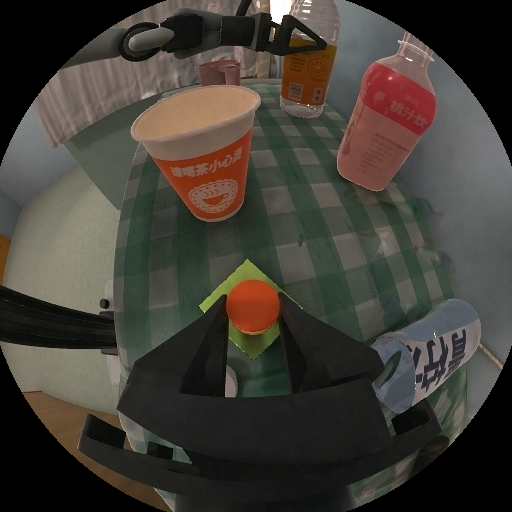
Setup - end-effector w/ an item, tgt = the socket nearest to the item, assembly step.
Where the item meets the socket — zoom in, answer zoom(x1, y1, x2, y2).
zoom(200, 240, 300, 340)
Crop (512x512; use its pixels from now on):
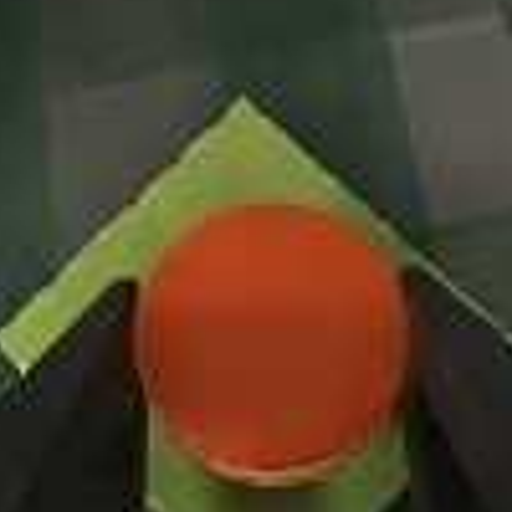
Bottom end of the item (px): [271, 358]
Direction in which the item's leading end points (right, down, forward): [-0.01, 0.47, 0.88]

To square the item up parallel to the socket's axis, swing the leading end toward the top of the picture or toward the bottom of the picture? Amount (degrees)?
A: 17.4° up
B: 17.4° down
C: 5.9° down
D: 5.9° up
D

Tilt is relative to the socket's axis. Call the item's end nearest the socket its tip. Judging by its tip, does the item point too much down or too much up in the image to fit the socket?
down
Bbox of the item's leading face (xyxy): [144, 238, 398, 484]
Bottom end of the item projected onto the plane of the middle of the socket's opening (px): [271, 364]
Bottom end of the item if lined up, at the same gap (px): [273, 355]
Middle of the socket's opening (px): [273, 360]

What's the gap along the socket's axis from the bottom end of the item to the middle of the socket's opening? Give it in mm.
Hard to tell from nearly end-on: about 0 to 11 mm. A side view would help.
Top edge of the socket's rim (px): [273, 238]
